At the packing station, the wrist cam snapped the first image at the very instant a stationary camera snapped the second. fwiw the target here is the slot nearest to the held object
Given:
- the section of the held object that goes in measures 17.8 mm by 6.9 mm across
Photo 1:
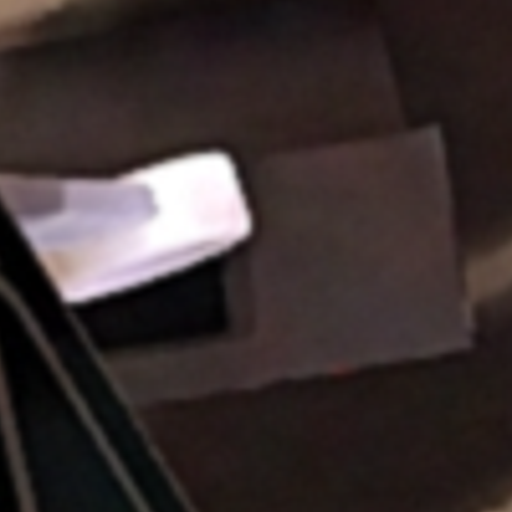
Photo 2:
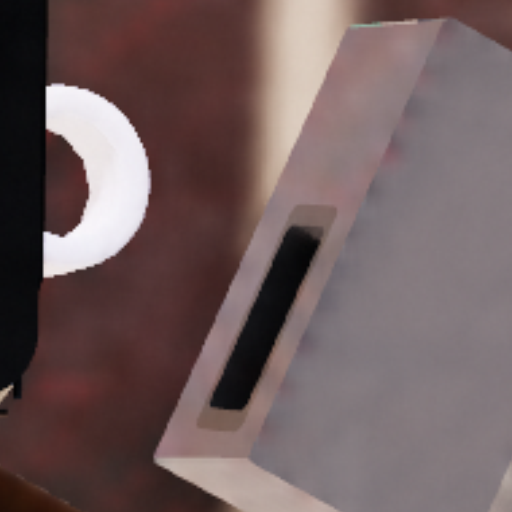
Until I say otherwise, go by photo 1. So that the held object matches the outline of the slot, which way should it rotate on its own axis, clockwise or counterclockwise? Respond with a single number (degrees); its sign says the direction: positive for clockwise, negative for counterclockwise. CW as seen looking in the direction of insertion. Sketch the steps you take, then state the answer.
Across its leading end, its midline runs from (163, 189) to (191, 264)
Matched to the slot, that would run from (170, 187) to (184, 266)
So it's rolled about 11° counterclockwise
Answer: 11
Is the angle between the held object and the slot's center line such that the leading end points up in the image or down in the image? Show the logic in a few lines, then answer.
Leading end at (177, 227)
30 mm back along its center line: (39, 231)
If it were straight, that would be at (178, 203)
The difference has a component of 25.8 px down in the image
At about 13.63 px/mm, that's 25.8 / 13.63 = 1.9 mm
Its back end leans asin(1.9 / 30) = 4° that way, so its leading end points up in the image
Answer: up
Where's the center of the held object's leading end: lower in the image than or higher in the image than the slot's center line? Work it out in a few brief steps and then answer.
Leading end at (177, 227), slot at (126, 302)
Gap along the axis ≈ 15.1 mm
Pushed straight in, it lands at (177, 236)
Its miss has a component of 65.2 px up in the image
Scale that way ≈ 10.79 px/mm
Offset = 65.2 / 10.79 = 6.0 mm
Answer: higher
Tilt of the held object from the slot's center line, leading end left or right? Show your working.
Leading end at (177, 227)
30 mm back along its center line: (39, 231)
If it were straight, that would be at (178, 203)
The difference has a component of 139.5 px left
At about 13.7 px/mm, that's 139.5 / 13.7 = 10.2 mm
Its back end leans asin(10.2 / 30) = 20° that way, so its leading end points right
Answer: right
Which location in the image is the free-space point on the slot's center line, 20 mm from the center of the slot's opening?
(121, 296)
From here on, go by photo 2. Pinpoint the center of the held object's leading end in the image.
(136, 191)
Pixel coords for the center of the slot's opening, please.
(266, 317)
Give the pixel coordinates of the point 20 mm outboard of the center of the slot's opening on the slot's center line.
(91, 220)
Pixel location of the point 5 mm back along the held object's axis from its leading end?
(87, 184)
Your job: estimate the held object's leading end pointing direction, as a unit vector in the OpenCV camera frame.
[0.90, 0.13, 0.43]
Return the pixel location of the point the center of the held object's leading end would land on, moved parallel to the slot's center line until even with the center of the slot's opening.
(267, 264)
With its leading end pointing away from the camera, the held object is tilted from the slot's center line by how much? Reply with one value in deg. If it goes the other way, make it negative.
5
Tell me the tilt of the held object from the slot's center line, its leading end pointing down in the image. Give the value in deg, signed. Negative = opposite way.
-20
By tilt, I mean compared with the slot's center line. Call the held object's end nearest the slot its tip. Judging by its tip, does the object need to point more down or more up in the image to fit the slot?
down
